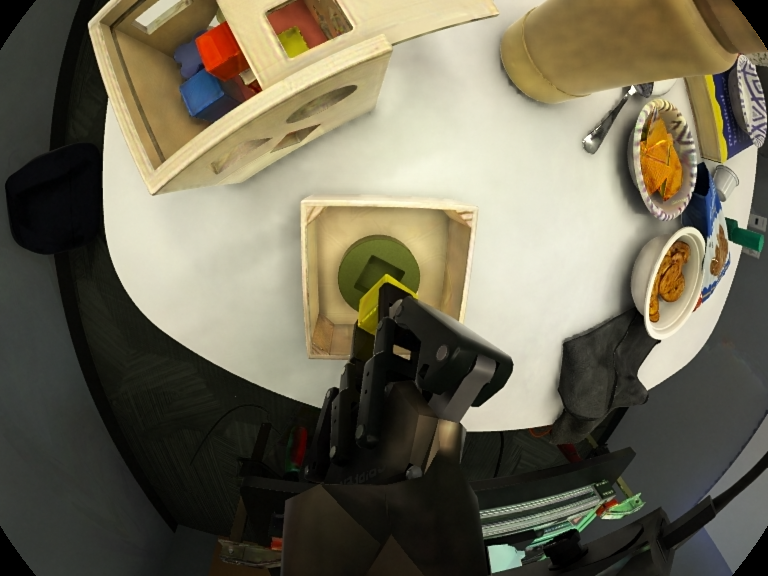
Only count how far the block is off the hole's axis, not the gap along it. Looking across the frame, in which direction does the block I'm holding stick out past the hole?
To the right.

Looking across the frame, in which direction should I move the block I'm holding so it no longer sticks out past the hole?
To the left.

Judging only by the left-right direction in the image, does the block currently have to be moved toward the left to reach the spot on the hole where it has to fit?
Yes

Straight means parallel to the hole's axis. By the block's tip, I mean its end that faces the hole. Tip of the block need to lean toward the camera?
No

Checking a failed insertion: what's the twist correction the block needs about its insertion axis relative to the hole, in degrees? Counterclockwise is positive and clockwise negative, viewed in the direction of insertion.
10°

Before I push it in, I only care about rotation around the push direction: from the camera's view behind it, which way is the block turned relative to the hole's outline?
Clockwise

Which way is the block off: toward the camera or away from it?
Toward the camera, 5.0 mm.

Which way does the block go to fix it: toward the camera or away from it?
Away from the camera, 5.0 mm.

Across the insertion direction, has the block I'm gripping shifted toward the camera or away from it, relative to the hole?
It has shifted toward the camera.
